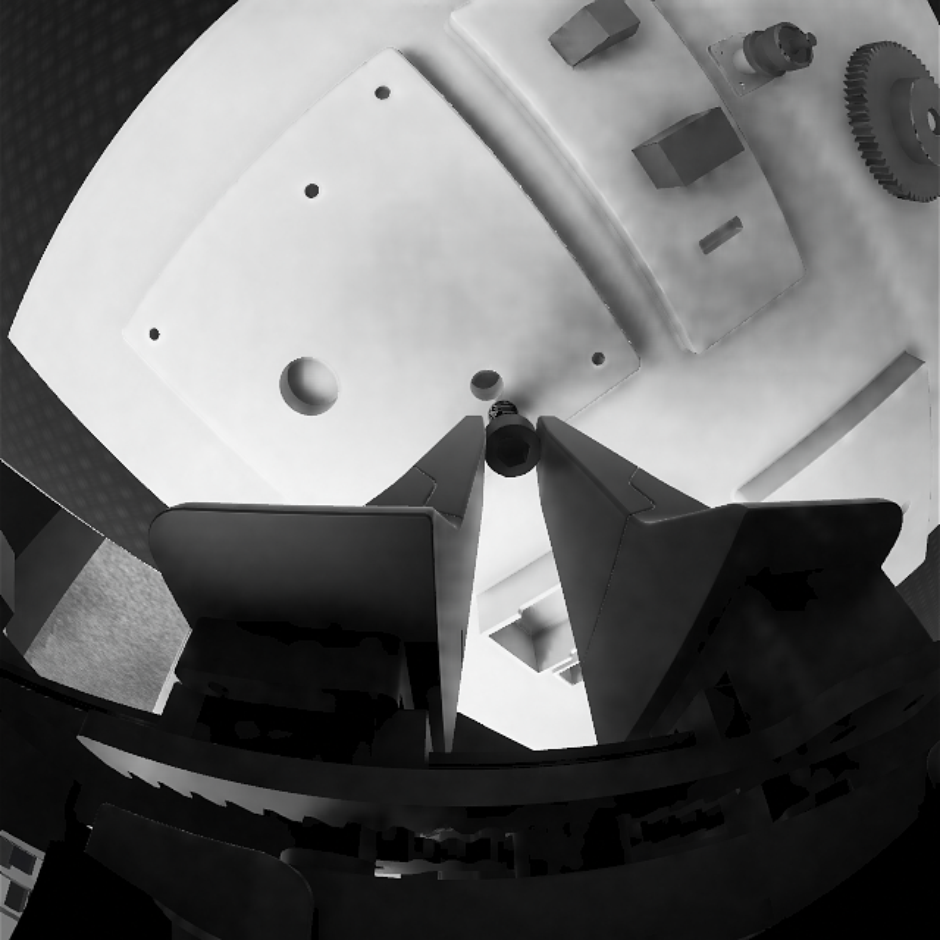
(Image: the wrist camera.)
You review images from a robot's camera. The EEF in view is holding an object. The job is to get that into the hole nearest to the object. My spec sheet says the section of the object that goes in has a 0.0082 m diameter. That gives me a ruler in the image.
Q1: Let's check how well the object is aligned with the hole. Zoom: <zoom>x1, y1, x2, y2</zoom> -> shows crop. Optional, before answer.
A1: <zoom>410, 320, 570, 480</zoom>
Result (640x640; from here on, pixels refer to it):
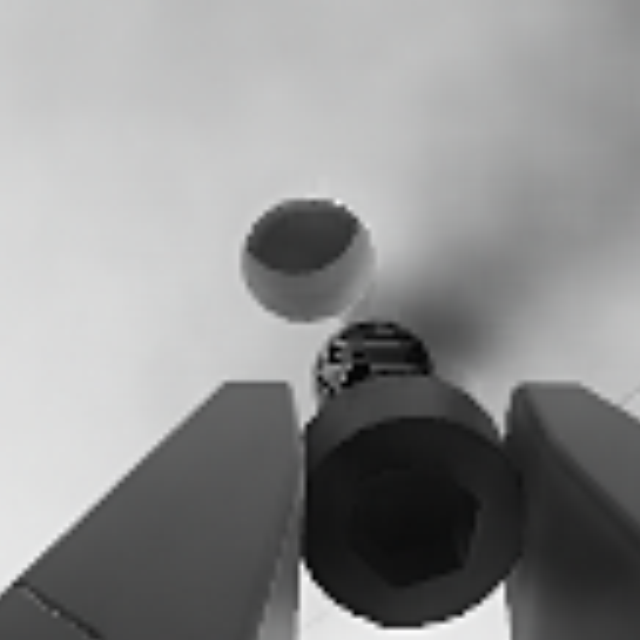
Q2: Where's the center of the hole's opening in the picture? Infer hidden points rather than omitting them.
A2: [309, 260]
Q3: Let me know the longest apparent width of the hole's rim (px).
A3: 131 px
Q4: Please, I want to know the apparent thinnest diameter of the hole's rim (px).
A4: 121 px
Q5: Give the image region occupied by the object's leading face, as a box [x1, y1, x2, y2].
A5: [312, 318, 431, 432]
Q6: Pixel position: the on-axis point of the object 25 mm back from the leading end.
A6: [407, 506]
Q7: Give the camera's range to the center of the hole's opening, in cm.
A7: 12.7 cm
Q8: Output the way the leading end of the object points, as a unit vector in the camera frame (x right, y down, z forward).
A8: [-0.02, -0.41, 0.91]
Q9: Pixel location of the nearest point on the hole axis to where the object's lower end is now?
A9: [311, 270]
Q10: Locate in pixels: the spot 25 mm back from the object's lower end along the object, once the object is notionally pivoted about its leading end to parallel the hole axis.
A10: [424, 549]
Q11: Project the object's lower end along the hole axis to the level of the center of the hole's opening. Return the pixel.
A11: [368, 365]
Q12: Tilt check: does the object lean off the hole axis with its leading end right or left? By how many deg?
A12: Right, 0.6 degrees
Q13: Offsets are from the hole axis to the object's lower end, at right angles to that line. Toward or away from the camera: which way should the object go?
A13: Toward the camera
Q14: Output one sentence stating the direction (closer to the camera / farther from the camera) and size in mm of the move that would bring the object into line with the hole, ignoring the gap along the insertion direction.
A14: Move it 8.7 mm closer to the camera.
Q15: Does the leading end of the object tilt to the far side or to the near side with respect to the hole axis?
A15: Far side
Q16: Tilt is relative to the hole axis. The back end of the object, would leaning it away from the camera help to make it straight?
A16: Yes
